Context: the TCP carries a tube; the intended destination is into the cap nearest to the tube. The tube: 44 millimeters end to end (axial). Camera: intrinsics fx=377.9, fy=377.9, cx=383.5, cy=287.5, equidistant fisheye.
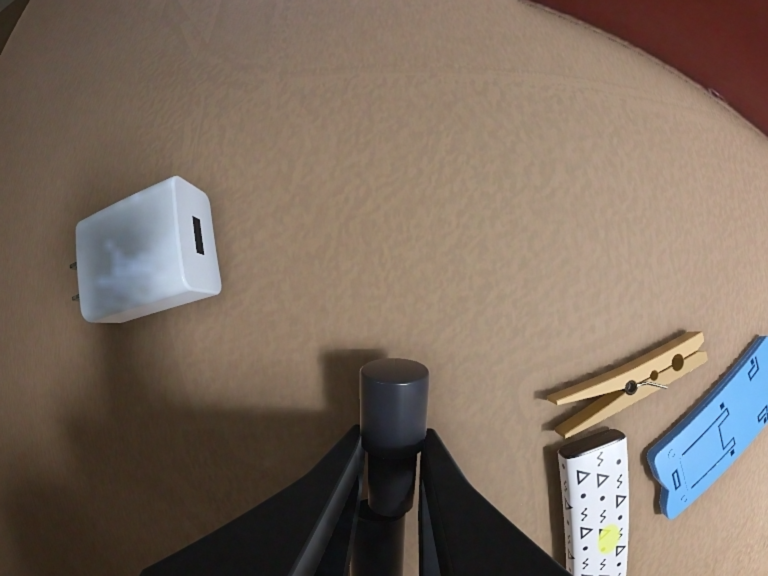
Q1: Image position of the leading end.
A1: [390, 501]
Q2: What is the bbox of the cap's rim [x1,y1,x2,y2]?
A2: [352, 498, 402, 521]
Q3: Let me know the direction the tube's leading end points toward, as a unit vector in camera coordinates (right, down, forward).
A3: [-0.02, 0.99, 0.15]
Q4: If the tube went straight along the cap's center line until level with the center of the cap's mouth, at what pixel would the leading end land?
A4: [390, 513]
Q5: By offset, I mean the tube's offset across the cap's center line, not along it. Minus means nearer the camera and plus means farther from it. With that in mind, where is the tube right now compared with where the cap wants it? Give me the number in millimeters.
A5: -2.9 mm
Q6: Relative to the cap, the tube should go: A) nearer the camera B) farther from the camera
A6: B
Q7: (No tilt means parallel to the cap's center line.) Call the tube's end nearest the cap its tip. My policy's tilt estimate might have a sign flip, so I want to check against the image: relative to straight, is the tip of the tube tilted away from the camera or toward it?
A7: The tip is tilted away from the camera.
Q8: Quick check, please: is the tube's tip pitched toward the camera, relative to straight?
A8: No
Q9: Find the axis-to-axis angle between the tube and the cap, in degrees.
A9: 14
